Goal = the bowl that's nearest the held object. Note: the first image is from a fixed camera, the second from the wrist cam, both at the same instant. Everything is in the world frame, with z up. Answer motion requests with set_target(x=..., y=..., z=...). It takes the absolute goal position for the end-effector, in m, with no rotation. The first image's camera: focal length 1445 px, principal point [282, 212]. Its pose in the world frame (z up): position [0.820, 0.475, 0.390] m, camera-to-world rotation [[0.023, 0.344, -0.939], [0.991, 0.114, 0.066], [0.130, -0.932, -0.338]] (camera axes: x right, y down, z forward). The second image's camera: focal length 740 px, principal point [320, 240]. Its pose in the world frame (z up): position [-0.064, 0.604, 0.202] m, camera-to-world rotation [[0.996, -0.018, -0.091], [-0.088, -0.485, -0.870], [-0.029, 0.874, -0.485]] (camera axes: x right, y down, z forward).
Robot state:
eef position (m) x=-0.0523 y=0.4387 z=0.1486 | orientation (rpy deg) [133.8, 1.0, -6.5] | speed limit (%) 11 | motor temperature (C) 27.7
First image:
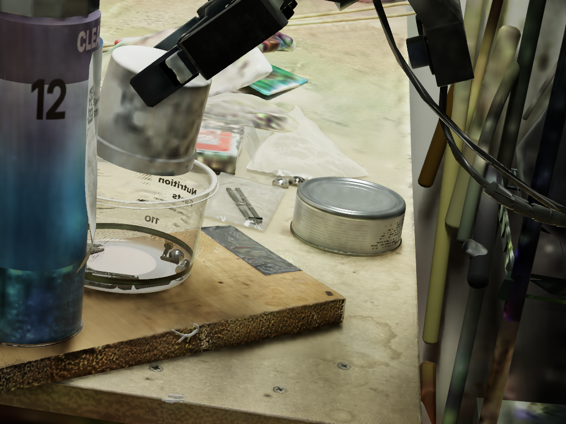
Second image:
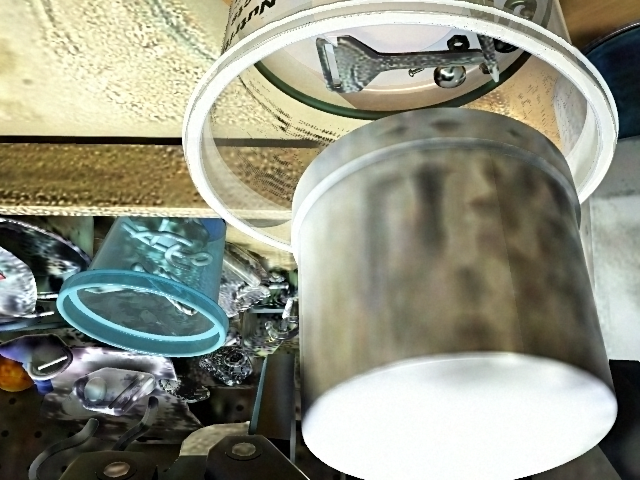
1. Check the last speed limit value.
11%

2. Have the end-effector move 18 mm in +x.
set_target(x=-0.0343, y=0.4387, z=0.1486)

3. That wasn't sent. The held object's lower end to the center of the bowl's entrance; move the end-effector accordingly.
set_target(x=-0.0617, y=0.4328, z=0.1311)
